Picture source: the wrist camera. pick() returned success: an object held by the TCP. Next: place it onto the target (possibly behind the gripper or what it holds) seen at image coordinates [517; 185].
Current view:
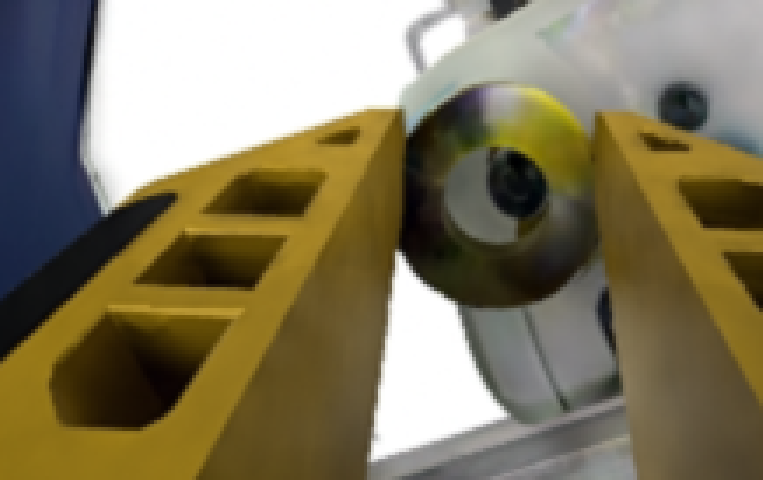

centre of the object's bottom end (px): (494, 188)
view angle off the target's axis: 10.2 deg
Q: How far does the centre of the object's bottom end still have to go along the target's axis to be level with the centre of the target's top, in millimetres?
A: Unclear from nearly end-on: roughly 0 to 9 mm. A side view would help.
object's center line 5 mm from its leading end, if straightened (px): (491, 193)
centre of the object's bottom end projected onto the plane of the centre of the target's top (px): (497, 183)
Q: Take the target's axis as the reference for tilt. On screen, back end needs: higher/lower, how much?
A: Higher, 11.6°
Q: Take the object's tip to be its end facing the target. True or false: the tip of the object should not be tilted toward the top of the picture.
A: True
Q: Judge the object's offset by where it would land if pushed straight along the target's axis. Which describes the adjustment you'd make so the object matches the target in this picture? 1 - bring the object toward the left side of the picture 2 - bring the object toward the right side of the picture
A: 2
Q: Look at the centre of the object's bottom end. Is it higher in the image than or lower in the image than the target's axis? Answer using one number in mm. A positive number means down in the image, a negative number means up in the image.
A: -0.2
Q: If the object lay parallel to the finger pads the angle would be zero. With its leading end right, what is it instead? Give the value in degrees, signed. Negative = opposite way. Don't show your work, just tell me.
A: 0.3
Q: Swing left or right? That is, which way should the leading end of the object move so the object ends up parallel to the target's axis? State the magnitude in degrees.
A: right, 4.3 deg
